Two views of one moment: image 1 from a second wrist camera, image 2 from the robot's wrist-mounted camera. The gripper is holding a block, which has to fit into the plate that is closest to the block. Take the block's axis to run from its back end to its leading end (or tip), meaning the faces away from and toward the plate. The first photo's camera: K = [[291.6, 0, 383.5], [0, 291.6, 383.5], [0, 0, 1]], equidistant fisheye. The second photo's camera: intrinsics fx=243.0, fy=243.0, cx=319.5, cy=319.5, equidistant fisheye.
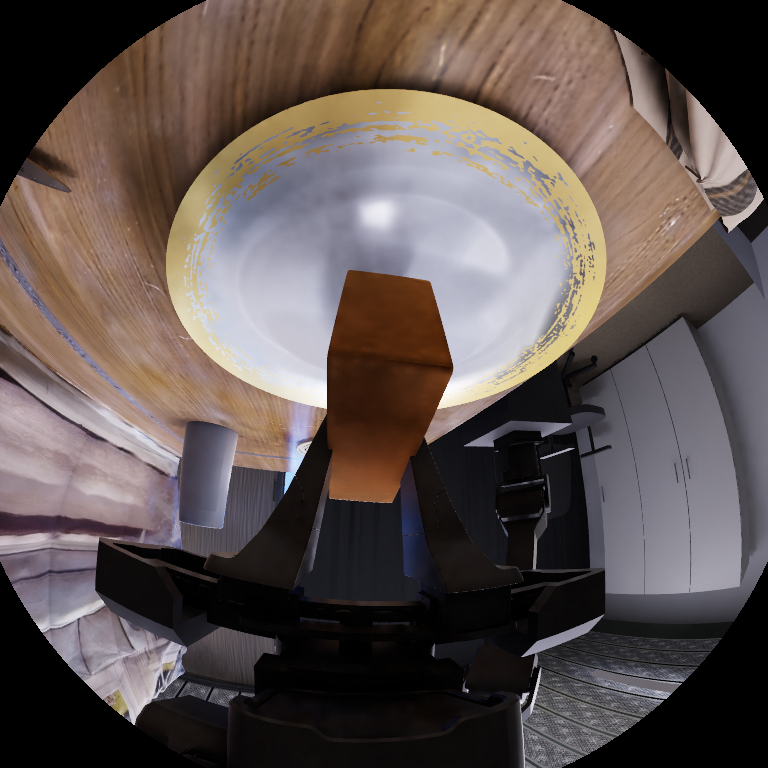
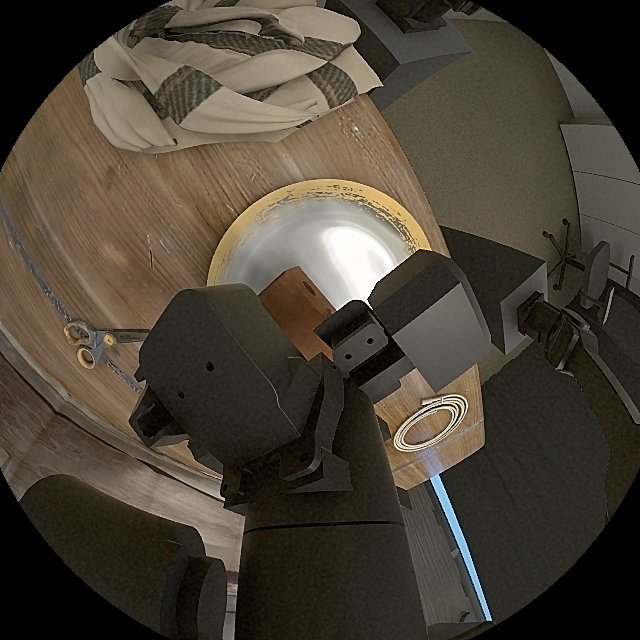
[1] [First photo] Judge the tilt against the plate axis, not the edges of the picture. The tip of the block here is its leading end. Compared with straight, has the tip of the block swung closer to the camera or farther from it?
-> farther
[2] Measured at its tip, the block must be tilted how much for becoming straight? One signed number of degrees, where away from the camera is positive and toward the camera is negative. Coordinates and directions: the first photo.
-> -18°
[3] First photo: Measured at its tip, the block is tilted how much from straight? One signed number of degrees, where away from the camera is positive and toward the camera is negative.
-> +18°
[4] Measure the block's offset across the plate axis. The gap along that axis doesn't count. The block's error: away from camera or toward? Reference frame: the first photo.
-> Toward the camera.
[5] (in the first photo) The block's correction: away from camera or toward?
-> Away from the camera.
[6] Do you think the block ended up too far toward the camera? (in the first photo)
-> Yes
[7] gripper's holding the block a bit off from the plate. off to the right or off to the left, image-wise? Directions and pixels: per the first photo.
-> to the left
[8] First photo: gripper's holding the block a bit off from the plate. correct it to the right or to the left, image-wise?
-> to the right
